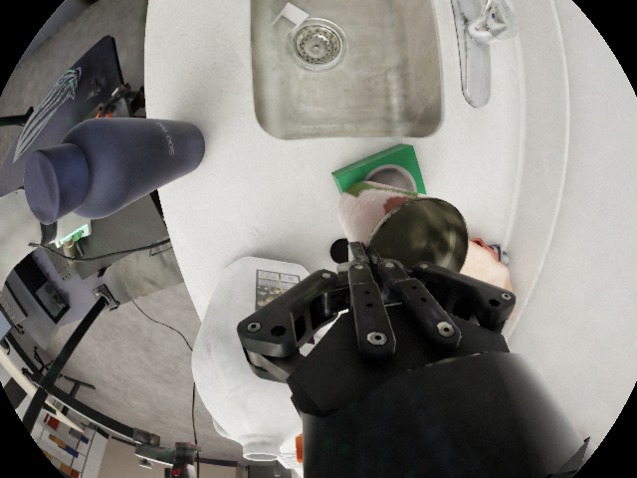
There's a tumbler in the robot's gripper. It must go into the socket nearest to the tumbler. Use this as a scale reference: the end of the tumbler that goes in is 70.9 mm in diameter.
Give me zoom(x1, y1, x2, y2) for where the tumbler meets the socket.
zoom(290, 150, 450, 310)
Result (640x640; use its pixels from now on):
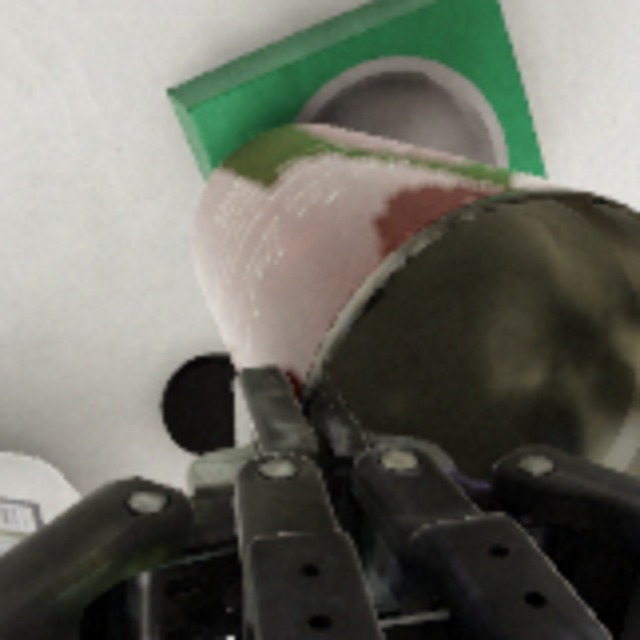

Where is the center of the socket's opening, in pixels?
(396, 185)

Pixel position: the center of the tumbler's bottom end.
(301, 235)

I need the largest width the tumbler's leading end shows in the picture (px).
223

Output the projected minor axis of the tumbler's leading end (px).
207

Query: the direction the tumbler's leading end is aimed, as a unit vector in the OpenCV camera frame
[-0.11, -0.36, 0.93]

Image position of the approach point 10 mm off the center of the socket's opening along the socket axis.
(409, 194)

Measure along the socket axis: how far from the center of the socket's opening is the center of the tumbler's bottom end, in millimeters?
Unclear at this size: probably 0 to 21 mm. A closer look would settle it.

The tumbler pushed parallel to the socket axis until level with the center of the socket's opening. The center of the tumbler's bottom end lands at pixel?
(297, 232)

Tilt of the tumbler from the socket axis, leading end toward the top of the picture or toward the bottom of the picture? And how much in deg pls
3° down

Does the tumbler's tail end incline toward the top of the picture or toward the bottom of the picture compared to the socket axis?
Up

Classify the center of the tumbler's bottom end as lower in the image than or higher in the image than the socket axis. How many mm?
15 mm lower

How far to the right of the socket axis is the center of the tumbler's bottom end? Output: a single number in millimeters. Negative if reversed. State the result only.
-32

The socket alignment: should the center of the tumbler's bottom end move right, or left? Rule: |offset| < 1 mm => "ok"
Right
